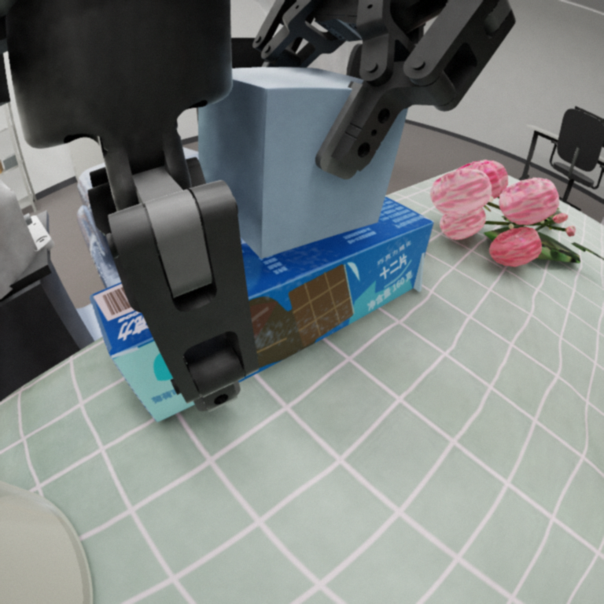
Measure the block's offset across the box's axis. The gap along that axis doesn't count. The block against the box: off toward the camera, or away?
away
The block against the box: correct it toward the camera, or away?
toward the camera
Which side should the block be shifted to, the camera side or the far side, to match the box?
The camera side, 19 mm.
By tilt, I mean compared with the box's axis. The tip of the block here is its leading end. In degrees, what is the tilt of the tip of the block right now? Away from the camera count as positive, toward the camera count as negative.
+6°
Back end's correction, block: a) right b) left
b
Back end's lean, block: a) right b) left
a
